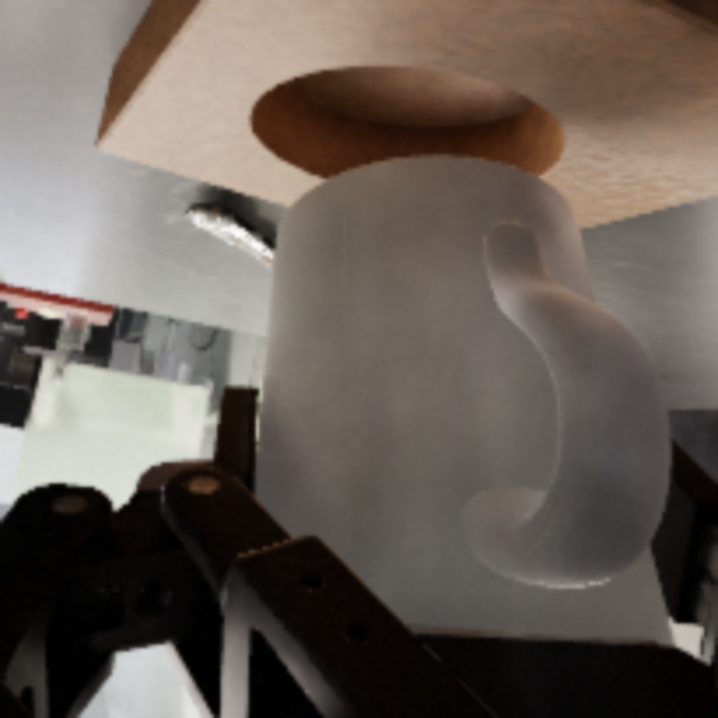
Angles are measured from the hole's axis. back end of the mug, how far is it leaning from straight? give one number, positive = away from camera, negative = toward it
-14°
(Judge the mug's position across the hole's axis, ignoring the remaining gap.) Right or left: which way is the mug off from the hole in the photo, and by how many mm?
Right, 7.0 mm
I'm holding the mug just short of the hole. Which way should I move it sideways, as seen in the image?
Left.
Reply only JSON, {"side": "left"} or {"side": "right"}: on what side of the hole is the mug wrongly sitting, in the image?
{"side": "right"}
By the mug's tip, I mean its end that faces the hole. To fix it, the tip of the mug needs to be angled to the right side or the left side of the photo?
It needs to be angled to the right side.
